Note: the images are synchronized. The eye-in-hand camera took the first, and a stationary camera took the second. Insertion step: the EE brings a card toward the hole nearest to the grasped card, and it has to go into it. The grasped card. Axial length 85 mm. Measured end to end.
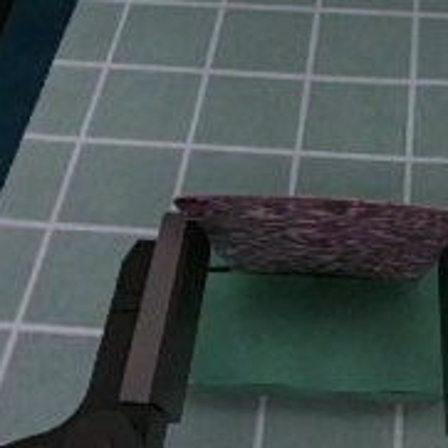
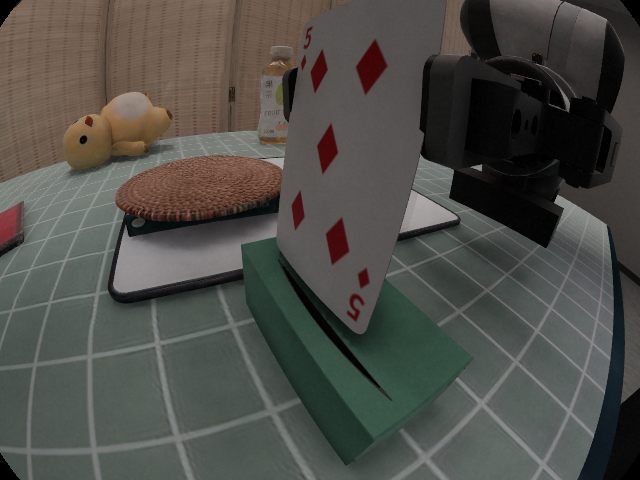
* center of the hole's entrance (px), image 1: [289, 270]
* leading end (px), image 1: [325, 275]
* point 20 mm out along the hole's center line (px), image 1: [282, 252]
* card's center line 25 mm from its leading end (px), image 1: [325, 261]
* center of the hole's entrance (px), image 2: [319, 319]
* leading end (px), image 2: [307, 282]
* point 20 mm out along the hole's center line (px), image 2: [326, 268]
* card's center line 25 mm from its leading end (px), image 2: [319, 210]
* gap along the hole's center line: 4.8 mm
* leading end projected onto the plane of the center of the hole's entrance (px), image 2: [306, 292]
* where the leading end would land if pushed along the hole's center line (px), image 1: [326, 279]
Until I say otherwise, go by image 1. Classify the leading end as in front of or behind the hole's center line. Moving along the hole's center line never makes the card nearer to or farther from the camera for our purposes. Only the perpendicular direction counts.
in front
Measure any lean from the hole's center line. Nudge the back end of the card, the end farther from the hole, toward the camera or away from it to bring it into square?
Away from it
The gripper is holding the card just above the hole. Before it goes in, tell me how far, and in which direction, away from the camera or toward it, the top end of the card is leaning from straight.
6 degrees, toward the camera
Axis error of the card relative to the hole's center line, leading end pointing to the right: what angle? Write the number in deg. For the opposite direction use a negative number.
-1
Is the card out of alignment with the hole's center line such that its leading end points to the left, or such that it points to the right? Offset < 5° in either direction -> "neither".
neither
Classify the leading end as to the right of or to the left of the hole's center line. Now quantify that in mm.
10.4 mm right
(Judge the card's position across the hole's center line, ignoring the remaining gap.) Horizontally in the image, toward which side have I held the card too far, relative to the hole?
The right.
